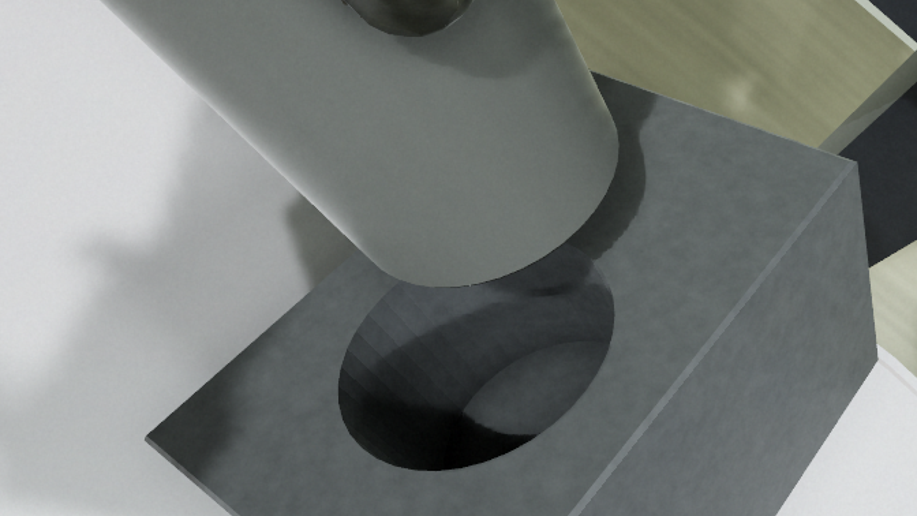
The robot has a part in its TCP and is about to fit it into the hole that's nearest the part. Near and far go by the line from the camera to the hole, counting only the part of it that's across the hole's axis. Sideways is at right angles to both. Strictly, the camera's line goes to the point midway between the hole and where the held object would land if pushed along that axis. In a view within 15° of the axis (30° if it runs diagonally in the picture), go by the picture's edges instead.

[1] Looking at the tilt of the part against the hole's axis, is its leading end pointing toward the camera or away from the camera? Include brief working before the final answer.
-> If it were straight, the part would be seen about 53° from end-on
It's seen about 50° from end-on
Its tail end leans 53 - 50 = 3° toward the camera, so its leading end points away from the camera
Answer: Away

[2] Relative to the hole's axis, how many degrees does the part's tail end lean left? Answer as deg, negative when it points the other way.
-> 4

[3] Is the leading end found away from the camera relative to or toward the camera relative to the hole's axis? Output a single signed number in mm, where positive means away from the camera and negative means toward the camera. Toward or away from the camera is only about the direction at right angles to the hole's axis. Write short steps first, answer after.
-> Leading end at (489, 176), hole at (477, 341)
Gap along the axis ≈ 11.0 mm
Pushed straight in, it lands at (534, 250)
Its miss has a component of 47.2 px away from the camera
Scale that way ≈ 6.92 px/mm
Offset = 47.2 / 6.92 = 6.8 mm
Answer: 6.8
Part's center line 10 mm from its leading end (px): (434, 100)
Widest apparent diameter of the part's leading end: 279 px
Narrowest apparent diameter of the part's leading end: 183 px
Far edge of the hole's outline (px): (427, 262)
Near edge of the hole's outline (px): (537, 435)
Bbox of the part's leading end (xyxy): [359, 81, 620, 290]
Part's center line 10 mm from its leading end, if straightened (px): (438, 94)
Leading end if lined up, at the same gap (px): (421, 271)
